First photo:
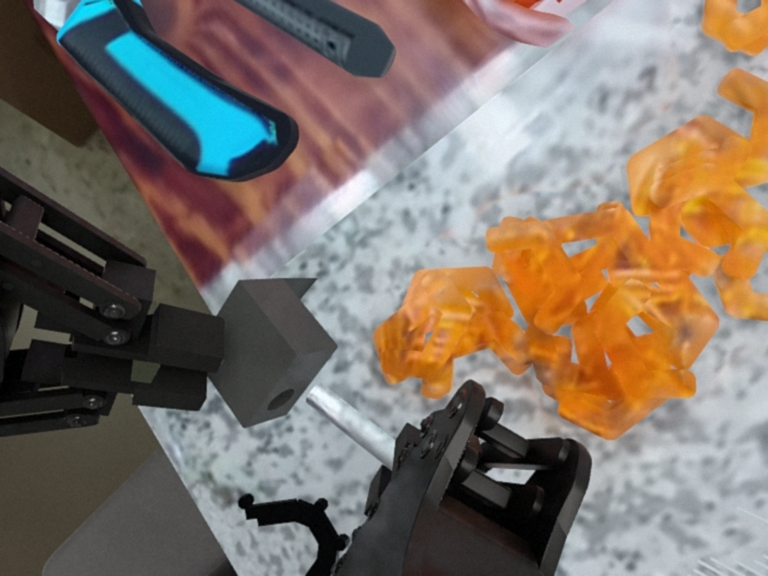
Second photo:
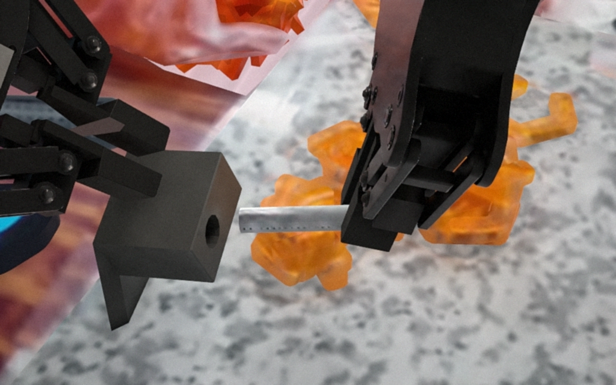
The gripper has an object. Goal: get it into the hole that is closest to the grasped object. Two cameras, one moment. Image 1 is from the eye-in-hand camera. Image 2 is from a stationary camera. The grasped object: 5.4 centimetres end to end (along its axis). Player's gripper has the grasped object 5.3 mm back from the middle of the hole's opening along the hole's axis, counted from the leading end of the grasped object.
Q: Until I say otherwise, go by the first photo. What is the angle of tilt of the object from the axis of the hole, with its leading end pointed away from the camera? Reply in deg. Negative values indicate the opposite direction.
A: 0
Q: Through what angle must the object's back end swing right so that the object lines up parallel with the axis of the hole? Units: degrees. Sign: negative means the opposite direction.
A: -13
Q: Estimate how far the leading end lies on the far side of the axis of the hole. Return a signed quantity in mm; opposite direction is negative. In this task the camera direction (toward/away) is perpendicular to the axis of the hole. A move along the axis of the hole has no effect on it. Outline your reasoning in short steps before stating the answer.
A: The first photo: leading end at (314, 392), hole at (280, 399)
The second photo: leading end at (241, 220), hole at (212, 231)
Let g be the gap along the axis, d the offset away from the first photo's camera, and s the offset to the right in the first photo
s ≈ 9.7 mm
In the first photo it looks 4.7 mm out along the axis: 0.94 g + 0.34 d - 0.01 s = 4.7
In the second photo it looks -3.9 mm across the axis (down is positive): 0.93 d - 0.36 s = -3.9
Solving: g = 5.3 mm, d = -0.4 mm
Answer: -0.4
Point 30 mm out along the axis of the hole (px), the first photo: (336, 474)
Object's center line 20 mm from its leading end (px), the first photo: (362, 430)
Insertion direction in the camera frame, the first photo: [-0.62, -0.68, 0.38]
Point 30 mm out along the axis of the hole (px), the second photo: (306, 237)
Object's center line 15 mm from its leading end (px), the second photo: (289, 219)
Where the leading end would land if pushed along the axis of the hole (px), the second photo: (225, 219)
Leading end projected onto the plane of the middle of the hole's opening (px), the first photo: (304, 380)
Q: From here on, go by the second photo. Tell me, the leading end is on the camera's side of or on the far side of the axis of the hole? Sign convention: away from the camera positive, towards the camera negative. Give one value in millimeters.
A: +8.9
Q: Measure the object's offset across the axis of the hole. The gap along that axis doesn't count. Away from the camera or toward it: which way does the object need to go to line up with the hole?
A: toward
